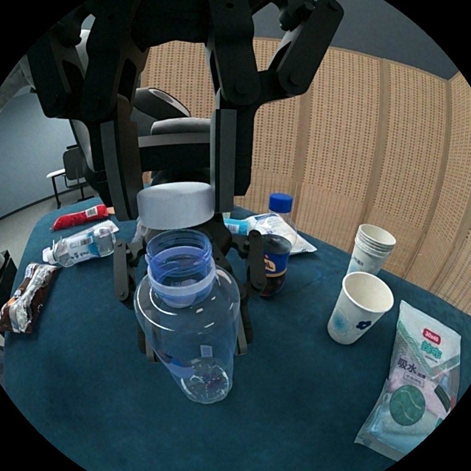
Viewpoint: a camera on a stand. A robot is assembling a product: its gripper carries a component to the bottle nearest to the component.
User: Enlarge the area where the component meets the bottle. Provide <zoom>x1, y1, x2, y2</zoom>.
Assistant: <zoom>130, 170, 250, 290</zoom>
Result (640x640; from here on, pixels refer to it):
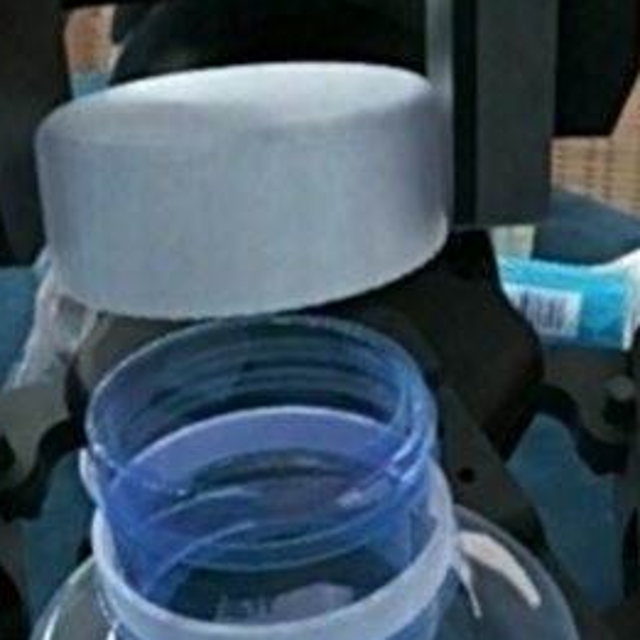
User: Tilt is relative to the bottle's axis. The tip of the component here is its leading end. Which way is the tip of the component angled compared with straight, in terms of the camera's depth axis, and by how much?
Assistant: Toward the camera, 5°
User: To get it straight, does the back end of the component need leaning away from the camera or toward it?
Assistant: Toward the camera
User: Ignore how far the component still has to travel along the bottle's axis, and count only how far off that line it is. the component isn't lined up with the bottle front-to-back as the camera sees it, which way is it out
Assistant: back, away from the camera
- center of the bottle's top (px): (253, 392)
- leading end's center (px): (248, 242)
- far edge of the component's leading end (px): (243, 191)
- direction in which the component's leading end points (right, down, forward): [-0.01, 0.91, 0.41]
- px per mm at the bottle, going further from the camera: 6.5
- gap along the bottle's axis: 11 mm
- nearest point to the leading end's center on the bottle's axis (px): (239, 269)
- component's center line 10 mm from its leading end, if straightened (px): (238, 120)
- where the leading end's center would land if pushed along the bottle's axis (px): (260, 360)
